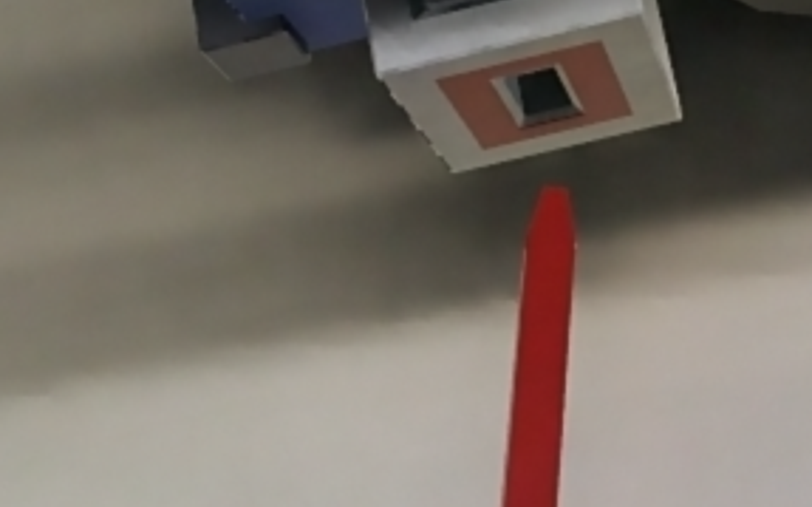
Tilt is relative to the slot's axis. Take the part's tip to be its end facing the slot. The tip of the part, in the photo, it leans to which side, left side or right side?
right
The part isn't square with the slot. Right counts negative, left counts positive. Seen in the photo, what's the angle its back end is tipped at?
14°
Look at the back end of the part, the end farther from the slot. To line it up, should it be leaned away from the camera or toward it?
Away
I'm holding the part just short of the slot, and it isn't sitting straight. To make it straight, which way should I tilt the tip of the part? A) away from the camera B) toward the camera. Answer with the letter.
B
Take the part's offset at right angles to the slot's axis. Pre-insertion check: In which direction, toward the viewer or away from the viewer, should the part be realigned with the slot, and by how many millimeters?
Away from the viewer, 3.7 mm
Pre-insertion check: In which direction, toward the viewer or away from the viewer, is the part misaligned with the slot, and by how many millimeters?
Toward the viewer, 3.7 mm
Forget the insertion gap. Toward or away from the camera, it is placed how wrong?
Too much toward the camera
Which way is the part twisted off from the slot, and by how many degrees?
Clockwise, 14°
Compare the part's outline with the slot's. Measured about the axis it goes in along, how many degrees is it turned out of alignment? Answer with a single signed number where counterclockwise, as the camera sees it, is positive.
-14 degrees
